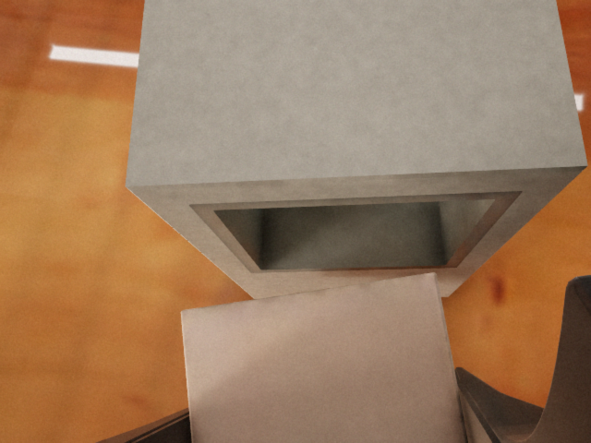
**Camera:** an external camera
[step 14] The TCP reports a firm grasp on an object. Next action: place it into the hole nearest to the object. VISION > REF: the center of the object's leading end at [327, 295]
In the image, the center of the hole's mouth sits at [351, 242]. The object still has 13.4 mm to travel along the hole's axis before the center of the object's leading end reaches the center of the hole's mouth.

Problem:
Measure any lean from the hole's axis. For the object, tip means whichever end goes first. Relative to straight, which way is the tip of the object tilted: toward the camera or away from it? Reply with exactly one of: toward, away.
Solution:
toward

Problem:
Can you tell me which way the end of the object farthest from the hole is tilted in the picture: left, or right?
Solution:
Right

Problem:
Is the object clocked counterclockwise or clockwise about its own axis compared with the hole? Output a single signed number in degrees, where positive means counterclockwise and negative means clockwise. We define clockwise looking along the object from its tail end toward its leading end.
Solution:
9

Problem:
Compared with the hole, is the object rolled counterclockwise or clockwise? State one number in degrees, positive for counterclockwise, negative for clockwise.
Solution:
9

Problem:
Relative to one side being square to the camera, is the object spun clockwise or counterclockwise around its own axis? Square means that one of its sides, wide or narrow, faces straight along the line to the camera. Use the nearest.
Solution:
Counterclockwise

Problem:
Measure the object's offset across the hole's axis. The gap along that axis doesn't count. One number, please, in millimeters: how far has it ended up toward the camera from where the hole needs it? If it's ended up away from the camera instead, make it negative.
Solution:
-5.3 mm
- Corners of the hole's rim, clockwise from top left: [212, 210], [495, 199], [445, 265], [261, 270]
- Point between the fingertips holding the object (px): [338, 392]
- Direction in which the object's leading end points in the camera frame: [-0.13, -0.97, 0.20]
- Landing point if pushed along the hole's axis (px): [326, 248]
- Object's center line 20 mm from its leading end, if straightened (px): [329, 370]
